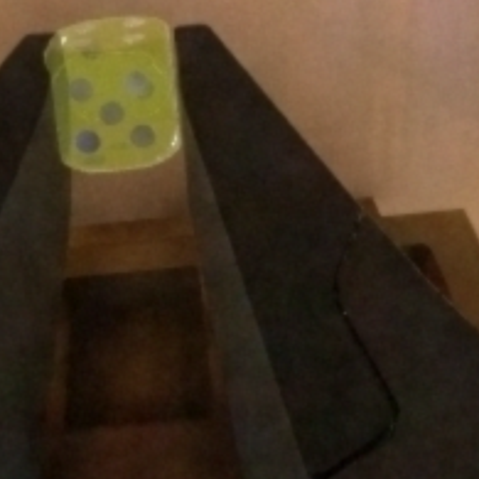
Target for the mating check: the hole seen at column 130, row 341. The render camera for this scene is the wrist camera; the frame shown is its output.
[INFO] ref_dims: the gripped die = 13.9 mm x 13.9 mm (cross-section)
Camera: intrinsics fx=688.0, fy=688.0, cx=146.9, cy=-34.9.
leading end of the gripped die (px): (121, 144)
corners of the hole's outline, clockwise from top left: (60, 278), (198, 264), (215, 417), (48, 432)
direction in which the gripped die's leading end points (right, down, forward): [0.11, 0.98, 0.19]
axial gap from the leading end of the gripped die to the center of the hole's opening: 19.3 mm
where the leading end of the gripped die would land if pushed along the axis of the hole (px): (139, 245)

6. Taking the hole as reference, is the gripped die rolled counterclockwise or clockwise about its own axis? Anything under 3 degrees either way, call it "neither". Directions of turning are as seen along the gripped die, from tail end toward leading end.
neither

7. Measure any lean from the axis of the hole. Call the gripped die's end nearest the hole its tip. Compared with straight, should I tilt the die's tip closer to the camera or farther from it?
Farther from the camera.

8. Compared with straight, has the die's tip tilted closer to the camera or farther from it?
Closer to the camera.

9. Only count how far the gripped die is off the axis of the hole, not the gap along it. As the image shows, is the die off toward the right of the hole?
Yes

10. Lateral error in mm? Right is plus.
3.3 mm

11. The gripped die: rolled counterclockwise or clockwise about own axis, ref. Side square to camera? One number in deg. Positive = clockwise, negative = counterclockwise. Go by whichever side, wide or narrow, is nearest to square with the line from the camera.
+5

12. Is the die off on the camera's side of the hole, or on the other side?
the other side

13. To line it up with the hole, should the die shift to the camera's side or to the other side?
the camera's side
